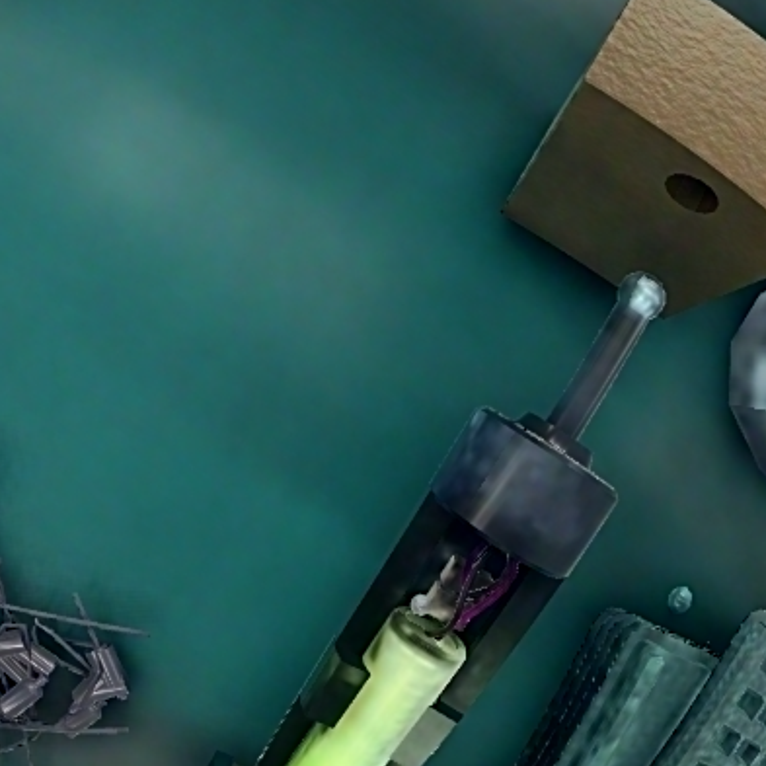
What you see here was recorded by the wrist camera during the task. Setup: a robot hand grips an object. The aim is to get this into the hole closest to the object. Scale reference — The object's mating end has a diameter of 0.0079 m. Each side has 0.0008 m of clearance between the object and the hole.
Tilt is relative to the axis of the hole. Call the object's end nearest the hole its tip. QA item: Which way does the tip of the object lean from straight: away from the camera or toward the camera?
The tip leans 8° toward the camera.
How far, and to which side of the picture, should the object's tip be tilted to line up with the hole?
3° to the left
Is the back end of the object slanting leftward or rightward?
It slants leftward.
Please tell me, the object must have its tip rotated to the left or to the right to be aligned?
To the left.
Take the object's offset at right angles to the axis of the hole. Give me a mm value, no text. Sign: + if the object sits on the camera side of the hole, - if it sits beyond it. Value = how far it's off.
-4.8
